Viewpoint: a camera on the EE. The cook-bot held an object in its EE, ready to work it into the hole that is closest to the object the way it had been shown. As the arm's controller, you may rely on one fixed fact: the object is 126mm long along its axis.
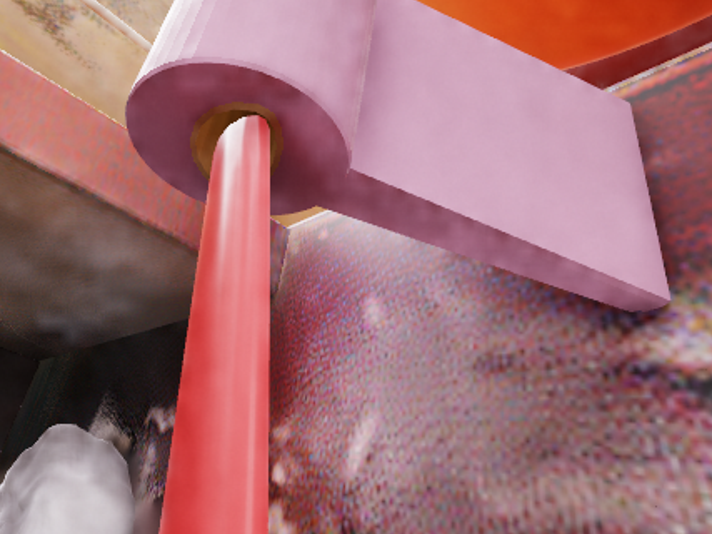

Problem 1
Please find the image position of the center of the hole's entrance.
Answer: (233, 153)

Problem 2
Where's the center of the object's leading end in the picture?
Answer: (239, 152)

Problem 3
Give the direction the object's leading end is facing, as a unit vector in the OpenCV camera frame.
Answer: [0.06, -0.77, 0.63]

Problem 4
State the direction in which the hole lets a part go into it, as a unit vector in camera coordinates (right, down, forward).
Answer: [0.24, -0.84, 0.48]

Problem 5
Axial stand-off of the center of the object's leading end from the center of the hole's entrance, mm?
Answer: 4 mm

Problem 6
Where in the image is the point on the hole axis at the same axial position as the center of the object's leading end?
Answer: (227, 174)

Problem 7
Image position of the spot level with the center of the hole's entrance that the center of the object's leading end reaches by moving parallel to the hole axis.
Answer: (246, 129)

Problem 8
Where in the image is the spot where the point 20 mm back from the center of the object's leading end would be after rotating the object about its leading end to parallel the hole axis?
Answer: (198, 287)

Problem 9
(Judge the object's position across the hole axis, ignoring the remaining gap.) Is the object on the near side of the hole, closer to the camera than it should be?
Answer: Yes

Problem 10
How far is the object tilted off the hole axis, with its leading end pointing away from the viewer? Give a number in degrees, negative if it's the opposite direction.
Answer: 11.5

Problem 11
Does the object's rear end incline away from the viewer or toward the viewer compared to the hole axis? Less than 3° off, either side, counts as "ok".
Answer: toward

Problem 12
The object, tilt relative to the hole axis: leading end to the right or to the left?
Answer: left

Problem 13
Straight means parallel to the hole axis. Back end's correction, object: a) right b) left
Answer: b
